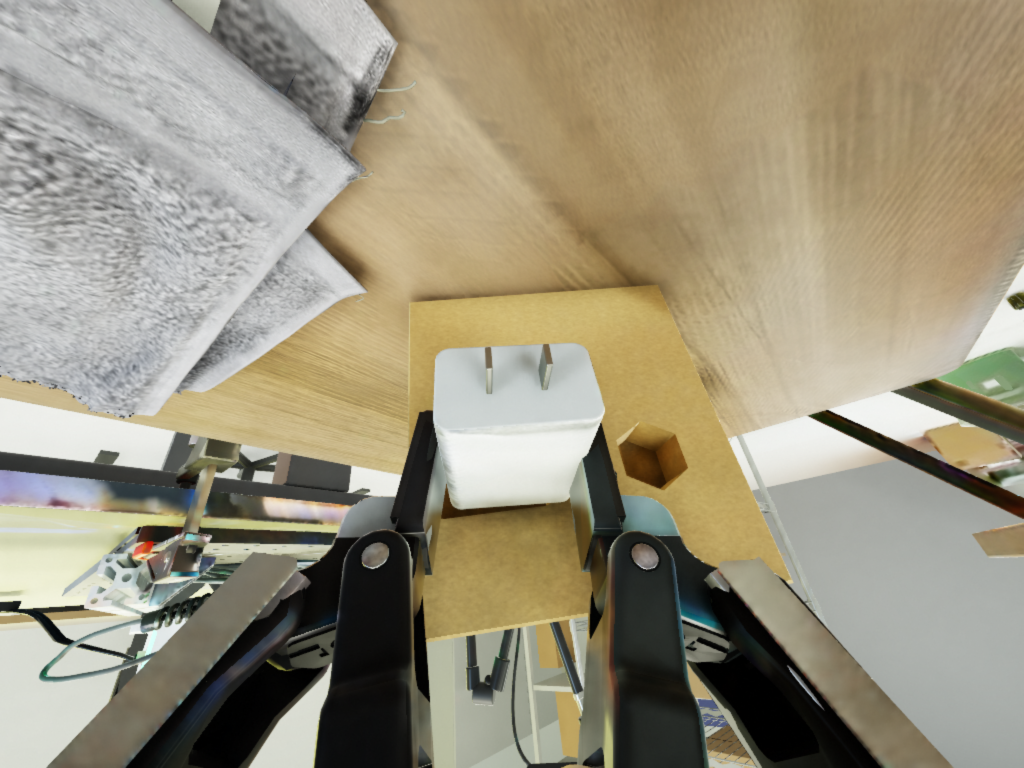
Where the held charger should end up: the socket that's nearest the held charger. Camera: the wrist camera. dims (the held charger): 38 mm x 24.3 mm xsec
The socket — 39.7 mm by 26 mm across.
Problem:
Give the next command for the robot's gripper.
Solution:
Tilt the held charger's rear end 7° toward the camera, pivoting on its leading end. Twist it 3° counterclockwise, as seen from its rear end. Move the held charger 5.9 mm left. Then guide it straight in.
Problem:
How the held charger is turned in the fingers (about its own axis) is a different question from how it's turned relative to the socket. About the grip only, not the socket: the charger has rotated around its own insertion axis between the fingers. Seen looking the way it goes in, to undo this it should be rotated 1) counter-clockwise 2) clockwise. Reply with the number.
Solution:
2
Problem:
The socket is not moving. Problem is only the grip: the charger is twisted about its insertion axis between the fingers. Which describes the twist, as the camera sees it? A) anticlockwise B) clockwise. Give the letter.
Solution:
A
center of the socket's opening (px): (490, 473)
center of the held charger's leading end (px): (508, 470)
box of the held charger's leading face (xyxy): [450, 437, 569, 510]
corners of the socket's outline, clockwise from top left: (431, 443), (541, 431), (555, 504), (432, 520)
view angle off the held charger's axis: 24°
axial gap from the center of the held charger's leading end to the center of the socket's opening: 4.6 mm
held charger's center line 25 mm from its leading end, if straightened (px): (511, 442)
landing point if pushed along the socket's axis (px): (508, 474)
